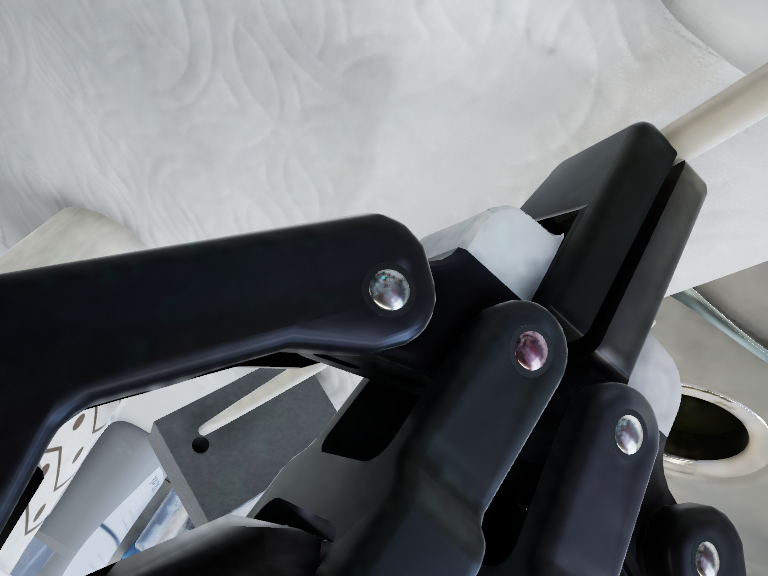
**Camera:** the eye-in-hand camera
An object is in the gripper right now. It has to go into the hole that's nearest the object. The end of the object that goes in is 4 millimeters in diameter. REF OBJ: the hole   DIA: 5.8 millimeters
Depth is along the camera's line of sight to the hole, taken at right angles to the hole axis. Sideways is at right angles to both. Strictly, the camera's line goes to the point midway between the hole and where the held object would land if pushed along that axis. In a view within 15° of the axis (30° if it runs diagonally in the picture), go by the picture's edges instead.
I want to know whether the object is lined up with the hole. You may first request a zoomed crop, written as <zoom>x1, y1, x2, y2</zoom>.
<zoom>140, 380, 240, 480</zoom>
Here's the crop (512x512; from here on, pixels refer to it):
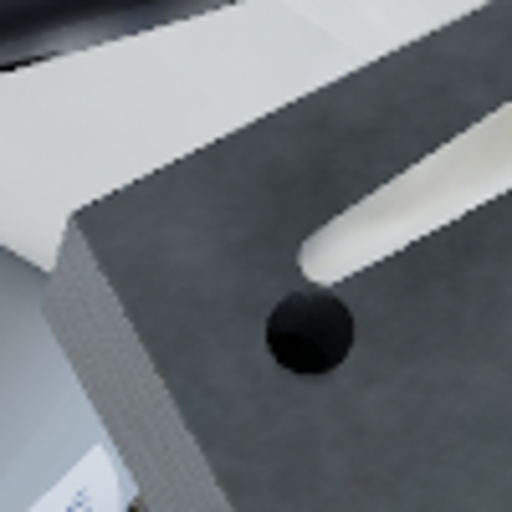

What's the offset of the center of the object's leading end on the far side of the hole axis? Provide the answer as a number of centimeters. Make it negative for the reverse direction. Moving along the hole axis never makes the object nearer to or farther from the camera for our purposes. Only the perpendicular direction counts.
0.40

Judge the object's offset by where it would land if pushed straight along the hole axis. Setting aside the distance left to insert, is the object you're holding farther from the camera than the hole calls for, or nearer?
Farther

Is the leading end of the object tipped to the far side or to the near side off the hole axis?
near side

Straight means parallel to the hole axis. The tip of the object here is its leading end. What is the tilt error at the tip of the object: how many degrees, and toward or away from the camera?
5.8° toward the camera

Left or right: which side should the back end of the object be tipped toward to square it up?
Left

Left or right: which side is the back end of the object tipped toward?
Right
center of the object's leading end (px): (320, 260)
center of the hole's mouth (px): (310, 332)
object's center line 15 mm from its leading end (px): (410, 205)
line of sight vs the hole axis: 15.3 degrees
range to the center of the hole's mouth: 24.4 cm
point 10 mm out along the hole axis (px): (332, 295)
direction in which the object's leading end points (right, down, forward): [-0.58, 0.39, 0.71]
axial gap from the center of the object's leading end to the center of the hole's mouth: 0.20 cm
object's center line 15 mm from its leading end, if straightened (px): (354, 199)
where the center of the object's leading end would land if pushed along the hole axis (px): (316, 267)
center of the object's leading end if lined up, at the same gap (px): (315, 325)
